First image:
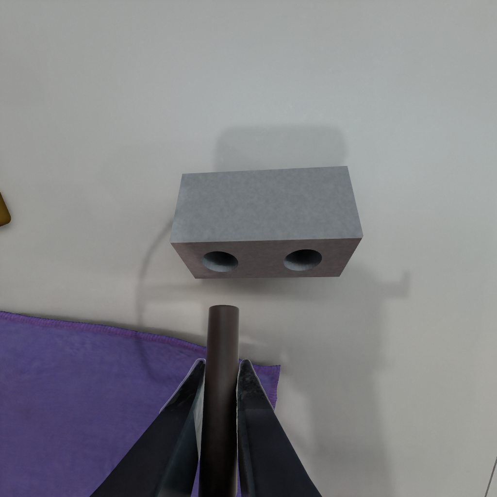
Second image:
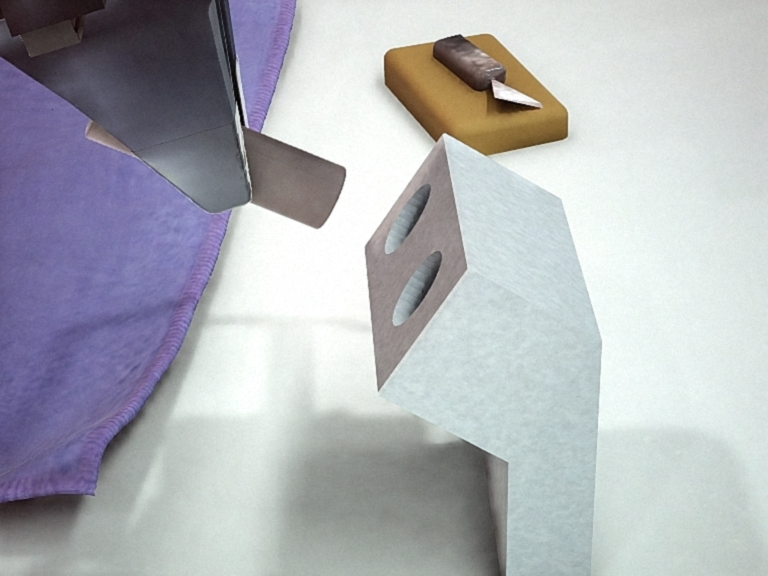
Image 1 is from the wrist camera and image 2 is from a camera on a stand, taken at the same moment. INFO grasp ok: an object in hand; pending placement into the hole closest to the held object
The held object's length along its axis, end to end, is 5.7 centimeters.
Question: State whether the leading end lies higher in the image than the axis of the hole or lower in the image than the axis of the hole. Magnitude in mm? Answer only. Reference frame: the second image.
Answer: 4 mm lower
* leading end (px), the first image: (224, 307)
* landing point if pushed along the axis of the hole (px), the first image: (226, 266)
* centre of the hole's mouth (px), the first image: (220, 262)
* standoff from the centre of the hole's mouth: 18 mm
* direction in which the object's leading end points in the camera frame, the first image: [0.00, -0.93, 0.37]
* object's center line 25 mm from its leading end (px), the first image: (221, 378)
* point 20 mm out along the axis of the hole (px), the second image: (333, 178)

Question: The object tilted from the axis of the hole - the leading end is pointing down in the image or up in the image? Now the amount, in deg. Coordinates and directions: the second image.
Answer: 7° up
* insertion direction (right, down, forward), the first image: [0.02, -0.88, 0.48]
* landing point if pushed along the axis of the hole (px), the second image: (399, 235)
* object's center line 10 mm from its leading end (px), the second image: (292, 183)
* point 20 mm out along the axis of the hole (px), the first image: (216, 310)
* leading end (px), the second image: (332, 199)
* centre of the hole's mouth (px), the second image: (407, 218)
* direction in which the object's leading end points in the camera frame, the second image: [0.90, 0.35, 0.25]
